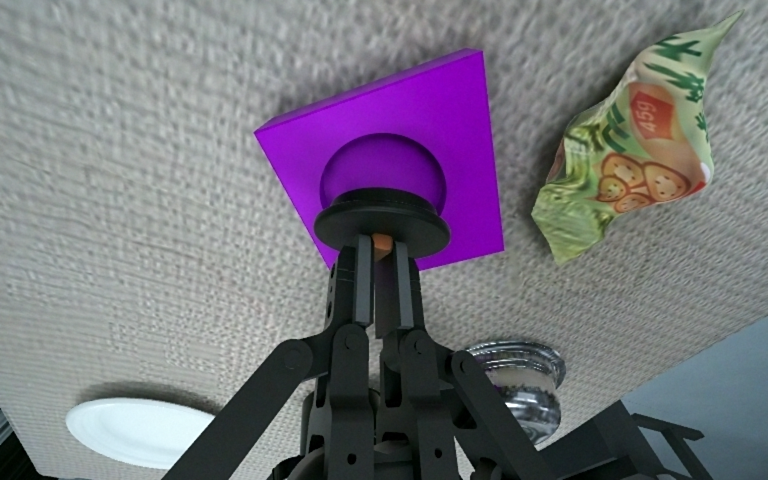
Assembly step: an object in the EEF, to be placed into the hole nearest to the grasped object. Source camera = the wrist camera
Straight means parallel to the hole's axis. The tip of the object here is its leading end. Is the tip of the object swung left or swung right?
It's swung right.
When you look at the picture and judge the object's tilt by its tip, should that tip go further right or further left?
The tip should go further left.
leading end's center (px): (383, 214)
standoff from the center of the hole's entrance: 15.5 mm
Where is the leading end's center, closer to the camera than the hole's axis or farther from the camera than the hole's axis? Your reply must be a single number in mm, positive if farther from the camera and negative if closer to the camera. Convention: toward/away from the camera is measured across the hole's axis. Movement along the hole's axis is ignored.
0.8
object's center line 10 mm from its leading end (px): (381, 235)
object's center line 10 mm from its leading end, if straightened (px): (383, 226)
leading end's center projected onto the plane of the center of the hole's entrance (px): (383, 199)
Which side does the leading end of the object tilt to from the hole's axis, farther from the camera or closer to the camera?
closer
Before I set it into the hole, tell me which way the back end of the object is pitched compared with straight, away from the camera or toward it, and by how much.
Away from the camera by 34°
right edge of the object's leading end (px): (436, 218)
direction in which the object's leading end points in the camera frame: [0.07, -0.93, 0.36]
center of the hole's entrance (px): (383, 197)
